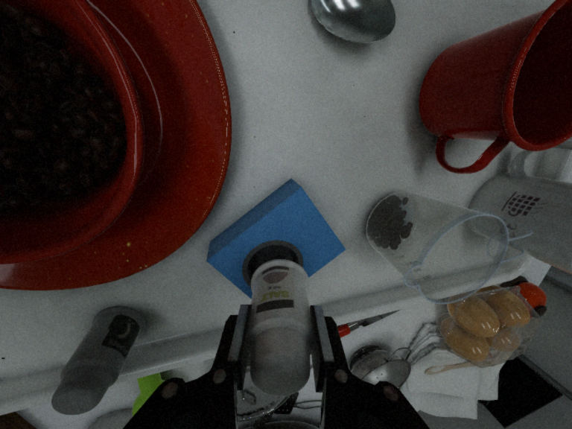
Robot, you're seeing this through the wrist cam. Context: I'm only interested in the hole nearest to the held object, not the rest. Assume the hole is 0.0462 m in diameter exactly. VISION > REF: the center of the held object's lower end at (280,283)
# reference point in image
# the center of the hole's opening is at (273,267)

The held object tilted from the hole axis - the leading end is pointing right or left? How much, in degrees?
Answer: 11 deg right
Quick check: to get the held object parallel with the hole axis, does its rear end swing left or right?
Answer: right
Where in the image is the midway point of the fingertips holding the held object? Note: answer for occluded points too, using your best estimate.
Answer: (280,315)
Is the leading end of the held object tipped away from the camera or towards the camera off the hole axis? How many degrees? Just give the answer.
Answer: 3 deg away
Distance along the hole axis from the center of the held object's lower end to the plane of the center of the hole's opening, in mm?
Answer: 26.6 mm
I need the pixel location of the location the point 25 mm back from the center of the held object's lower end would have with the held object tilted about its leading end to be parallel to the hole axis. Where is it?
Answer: (287,307)
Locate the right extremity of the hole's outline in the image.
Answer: (298,259)
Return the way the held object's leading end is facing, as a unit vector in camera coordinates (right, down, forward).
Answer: [-0.03, -0.36, 0.93]
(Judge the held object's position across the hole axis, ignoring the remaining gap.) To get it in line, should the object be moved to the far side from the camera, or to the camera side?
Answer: To the far side from the camera, 3.9 mm.
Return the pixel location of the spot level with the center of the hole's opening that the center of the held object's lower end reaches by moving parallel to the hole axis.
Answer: (274,263)
